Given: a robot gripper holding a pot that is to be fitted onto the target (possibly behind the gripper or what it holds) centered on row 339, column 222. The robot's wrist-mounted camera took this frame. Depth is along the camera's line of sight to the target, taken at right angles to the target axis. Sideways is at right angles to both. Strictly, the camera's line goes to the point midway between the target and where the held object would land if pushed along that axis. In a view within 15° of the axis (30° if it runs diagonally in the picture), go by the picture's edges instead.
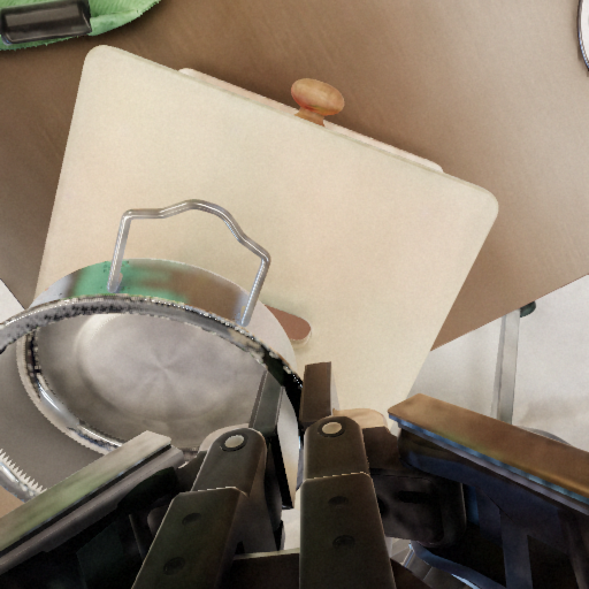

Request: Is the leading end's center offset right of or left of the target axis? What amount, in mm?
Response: left, 13 mm
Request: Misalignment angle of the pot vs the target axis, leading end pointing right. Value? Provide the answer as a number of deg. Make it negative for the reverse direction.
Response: -13
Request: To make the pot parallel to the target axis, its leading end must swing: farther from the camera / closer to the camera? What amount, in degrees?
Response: farther, 10 deg
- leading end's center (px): (162, 366)
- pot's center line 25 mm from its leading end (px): (146, 425)
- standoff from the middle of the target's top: 32 mm
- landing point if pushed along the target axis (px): (189, 328)
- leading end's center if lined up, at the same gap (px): (202, 379)
